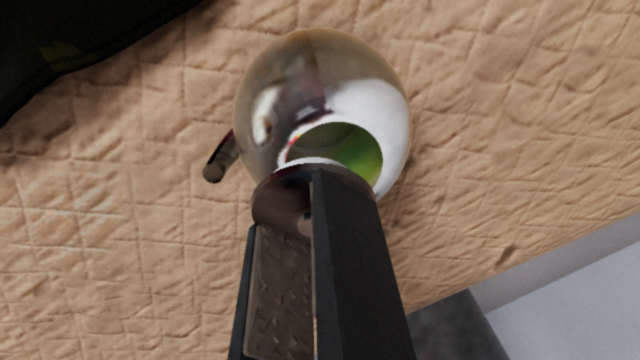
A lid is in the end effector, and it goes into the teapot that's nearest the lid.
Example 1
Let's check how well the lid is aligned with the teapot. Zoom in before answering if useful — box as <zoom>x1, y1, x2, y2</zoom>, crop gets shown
<zoom>200, 60, 460, 320</zoom>
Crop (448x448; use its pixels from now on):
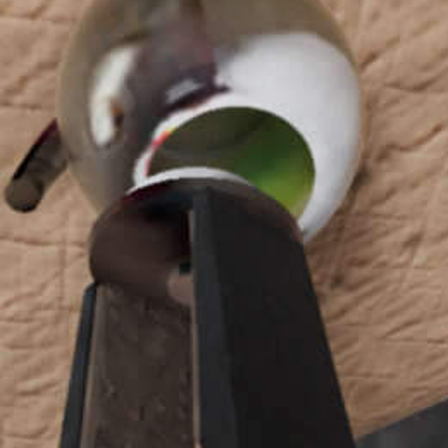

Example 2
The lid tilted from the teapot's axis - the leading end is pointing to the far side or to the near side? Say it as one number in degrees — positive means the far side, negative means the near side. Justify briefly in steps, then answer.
If it were straight, the lid would be seen about 34° from end-on
It's seen about 47° from end-on
Its rear end leans 47 - 34 = 13° to the far side, so its leading end points to the near side
Answer: -13

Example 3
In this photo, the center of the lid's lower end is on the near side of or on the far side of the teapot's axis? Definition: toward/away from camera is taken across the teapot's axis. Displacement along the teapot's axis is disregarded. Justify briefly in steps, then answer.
Leading end at (194, 227), teapot at (231, 185)
Gap along the axis ≈ 9.0 mm
Pushed straight in, it lands at (190, 205)
Its miss has a component of 10.1 px to the far side
Scale that way ≈ 3.65 px/mm
Offset = 10.1 / 3.65 = 2.8 mm
Answer: Far side

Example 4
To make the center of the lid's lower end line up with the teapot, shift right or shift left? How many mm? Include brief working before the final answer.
Leading end at (194, 227), teapot at (231, 185)
Gap along the axis ≈ 9.0 mm
Pushed straight in, it lands at (190, 205)
Its miss has a component of 44.4 px left
Scale that way ≈ 4.3 px/mm
Offset = 44.4 / 4.3 = 10.3 mm
Answer: 10.3 mm right

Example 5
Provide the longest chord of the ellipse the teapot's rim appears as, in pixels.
171

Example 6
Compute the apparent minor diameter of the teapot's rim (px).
146

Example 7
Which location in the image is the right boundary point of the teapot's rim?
(315, 165)

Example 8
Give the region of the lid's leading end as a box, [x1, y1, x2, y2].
[114, 168, 273, 276]

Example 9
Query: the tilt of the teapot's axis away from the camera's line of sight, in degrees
31

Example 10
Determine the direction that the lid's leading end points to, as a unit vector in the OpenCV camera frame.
[-0.04, -0.71, 0.71]
